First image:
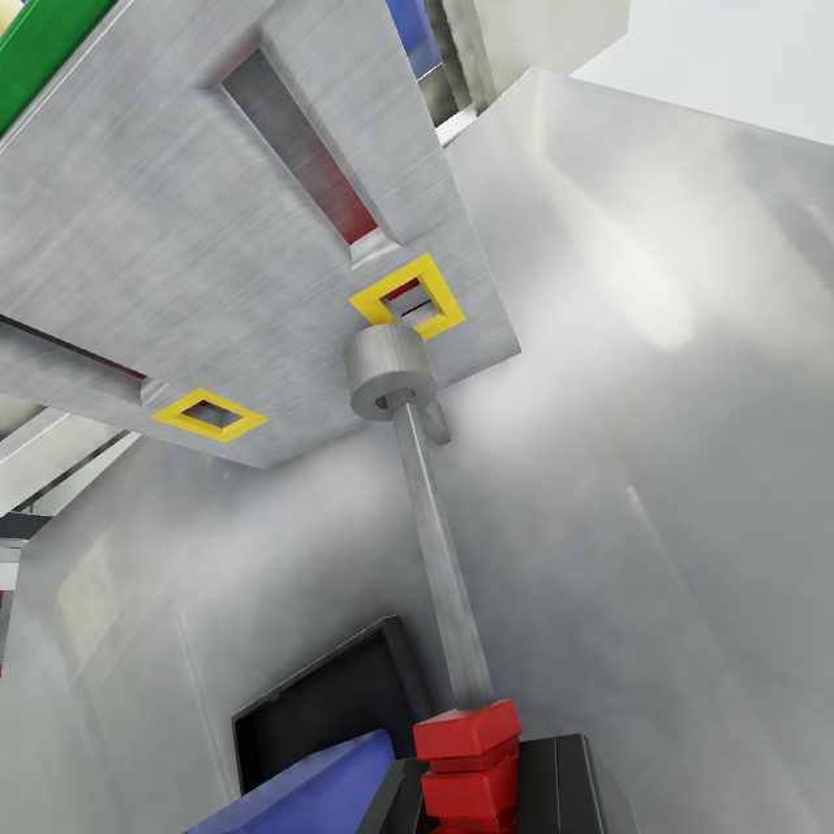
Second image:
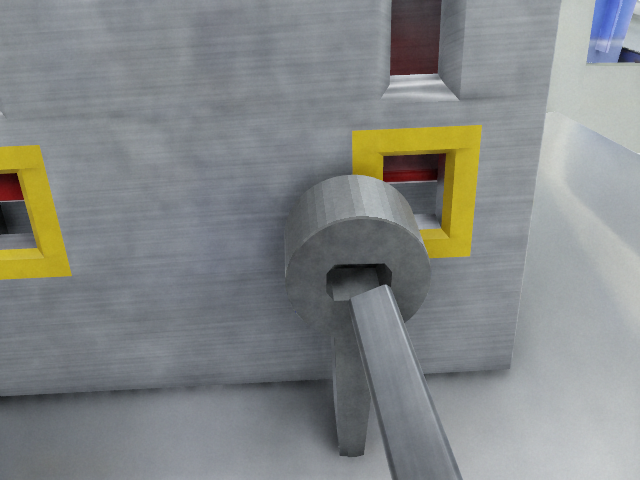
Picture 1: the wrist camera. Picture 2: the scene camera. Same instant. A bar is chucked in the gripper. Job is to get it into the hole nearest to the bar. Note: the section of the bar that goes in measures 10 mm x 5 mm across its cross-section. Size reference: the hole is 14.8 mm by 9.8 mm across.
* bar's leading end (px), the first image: [403, 409]
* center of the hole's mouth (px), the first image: [395, 398]
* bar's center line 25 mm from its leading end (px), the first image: [418, 470]
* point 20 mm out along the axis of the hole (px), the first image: [406, 446]
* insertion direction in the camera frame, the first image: [-0.22, -0.85, 0.48]
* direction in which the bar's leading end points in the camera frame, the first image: [-0.22, -0.80, 0.56]
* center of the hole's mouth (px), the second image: [359, 282]
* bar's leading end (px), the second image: [370, 297]
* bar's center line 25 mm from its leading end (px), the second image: [390, 363]
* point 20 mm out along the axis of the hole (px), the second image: [369, 337]
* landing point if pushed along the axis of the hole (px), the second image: [367, 283]
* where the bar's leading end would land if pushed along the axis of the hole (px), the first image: [400, 397]
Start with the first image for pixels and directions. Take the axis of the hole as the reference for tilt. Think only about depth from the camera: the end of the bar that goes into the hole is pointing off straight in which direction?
Away from the camera
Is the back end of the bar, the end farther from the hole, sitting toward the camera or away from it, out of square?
Toward the camera
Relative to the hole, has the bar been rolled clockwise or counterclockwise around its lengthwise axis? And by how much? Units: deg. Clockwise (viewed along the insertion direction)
22 degrees counterclockwise
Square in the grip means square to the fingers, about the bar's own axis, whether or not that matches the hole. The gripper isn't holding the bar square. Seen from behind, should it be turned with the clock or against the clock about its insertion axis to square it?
It should be turned with the clock.
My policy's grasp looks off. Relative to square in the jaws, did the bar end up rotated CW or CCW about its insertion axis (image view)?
CCW
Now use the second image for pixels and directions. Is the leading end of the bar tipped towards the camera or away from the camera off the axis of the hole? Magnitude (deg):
5 degrees away
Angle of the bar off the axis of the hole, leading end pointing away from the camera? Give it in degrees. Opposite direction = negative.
5
